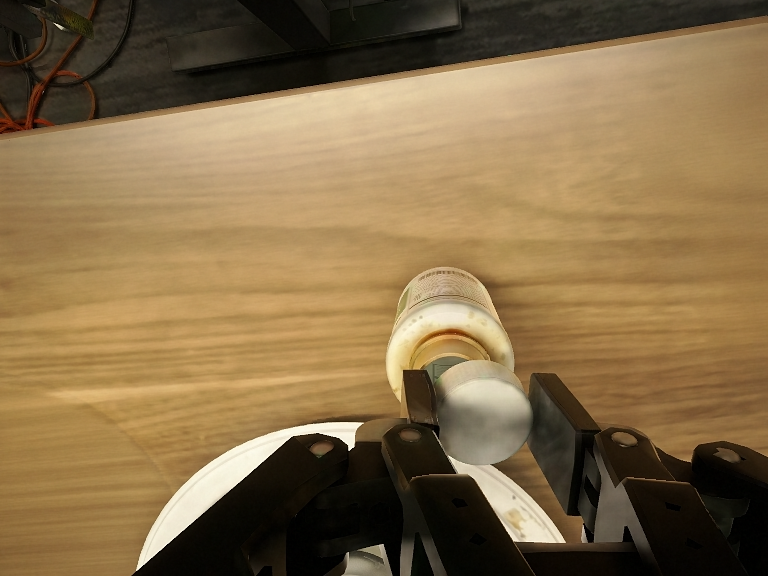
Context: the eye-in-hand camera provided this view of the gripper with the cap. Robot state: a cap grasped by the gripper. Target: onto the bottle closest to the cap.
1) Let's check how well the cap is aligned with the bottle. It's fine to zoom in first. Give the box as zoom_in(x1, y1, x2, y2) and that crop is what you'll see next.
zoom_in(390, 340, 580, 530)
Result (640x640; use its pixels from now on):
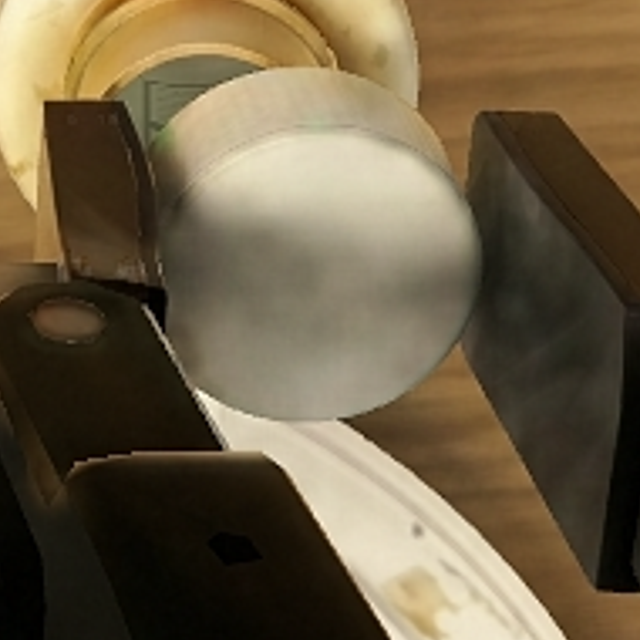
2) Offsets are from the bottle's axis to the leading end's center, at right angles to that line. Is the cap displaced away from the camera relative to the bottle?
Yes
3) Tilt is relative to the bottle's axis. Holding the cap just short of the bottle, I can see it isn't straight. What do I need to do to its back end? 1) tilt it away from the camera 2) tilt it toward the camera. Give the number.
2
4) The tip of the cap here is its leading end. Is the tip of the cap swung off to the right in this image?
No.
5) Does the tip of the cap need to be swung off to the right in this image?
Yes.
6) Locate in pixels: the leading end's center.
[288, 213]
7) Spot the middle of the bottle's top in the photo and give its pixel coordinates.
[207, 164]
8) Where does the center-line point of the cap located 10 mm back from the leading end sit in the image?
[312, 275]
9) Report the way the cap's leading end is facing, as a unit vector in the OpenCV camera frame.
[-0.04, -0.30, 0.95]
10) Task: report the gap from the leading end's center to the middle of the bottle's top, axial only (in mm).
5.8 mm
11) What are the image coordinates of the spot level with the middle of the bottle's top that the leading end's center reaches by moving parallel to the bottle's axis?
[284, 187]
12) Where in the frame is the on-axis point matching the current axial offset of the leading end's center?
[209, 190]
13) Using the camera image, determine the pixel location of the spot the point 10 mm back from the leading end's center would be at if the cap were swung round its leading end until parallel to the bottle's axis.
[297, 263]
